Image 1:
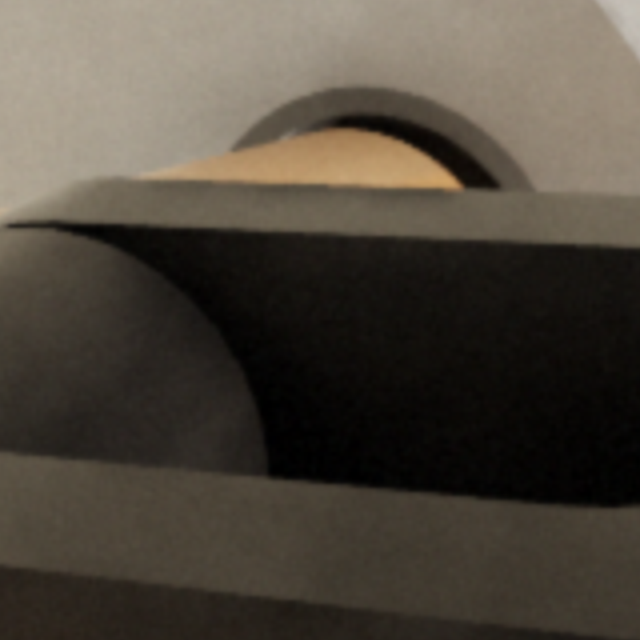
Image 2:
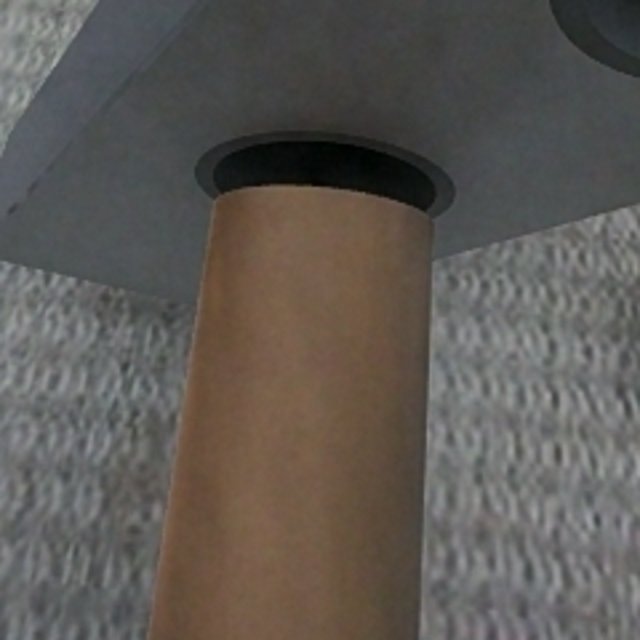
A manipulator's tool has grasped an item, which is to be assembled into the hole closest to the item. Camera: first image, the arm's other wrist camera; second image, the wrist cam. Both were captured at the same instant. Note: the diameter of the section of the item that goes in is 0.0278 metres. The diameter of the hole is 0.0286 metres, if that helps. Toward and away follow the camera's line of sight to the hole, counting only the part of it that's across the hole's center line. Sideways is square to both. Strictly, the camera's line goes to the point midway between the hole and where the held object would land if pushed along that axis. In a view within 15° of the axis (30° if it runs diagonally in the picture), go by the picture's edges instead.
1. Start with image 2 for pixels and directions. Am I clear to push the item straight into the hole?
No. Tilt the item's rear end 6° nearer to the camera, pivoting on its leading end. Then guide it straight in.
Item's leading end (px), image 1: x=354, y=296
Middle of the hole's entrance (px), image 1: x=371, y=282
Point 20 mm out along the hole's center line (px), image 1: x=270, y=344
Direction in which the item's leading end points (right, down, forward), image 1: [0.60, -0.15, 0.78]
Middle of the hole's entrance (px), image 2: x=323, y=190
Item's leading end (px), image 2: x=322, y=216
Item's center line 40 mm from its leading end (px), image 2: x=288, y=581
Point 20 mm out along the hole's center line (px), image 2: x=308, y=349
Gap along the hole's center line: 3.6 mm
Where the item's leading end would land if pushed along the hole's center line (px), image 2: x=324, y=190
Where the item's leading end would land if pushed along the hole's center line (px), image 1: x=371, y=285
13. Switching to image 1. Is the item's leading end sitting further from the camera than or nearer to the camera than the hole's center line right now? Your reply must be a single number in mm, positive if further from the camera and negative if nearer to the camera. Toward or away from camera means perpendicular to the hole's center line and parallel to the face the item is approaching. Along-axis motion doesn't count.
0.1
